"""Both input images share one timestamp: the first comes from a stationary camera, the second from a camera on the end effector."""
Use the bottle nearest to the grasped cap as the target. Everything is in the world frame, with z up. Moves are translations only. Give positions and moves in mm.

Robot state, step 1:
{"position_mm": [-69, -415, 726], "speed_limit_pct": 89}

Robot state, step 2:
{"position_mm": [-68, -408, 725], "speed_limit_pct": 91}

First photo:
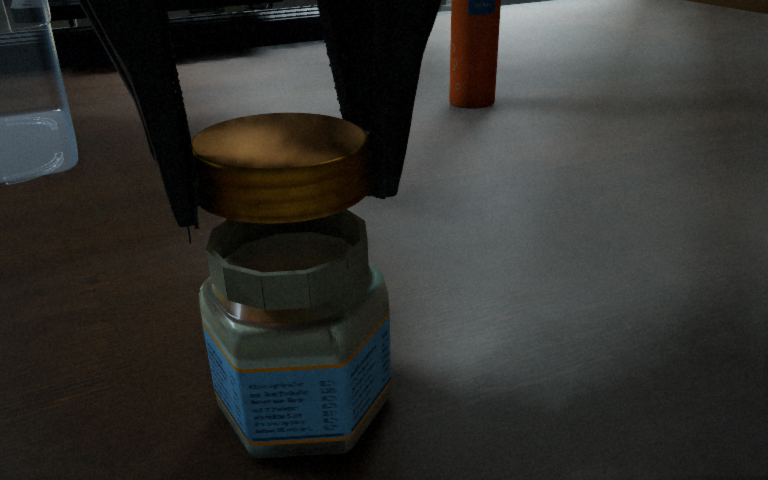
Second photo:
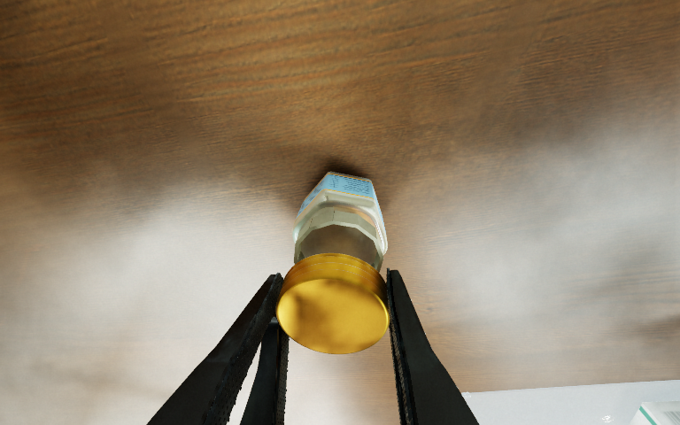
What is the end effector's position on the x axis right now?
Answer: -68
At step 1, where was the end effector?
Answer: [-69, -415, 726]
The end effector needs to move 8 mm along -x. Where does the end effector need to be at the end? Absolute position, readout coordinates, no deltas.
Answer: [-76, -408, 725]
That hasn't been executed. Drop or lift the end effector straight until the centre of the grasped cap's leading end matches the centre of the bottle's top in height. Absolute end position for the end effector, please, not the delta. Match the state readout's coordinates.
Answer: [-68, -408, 718]
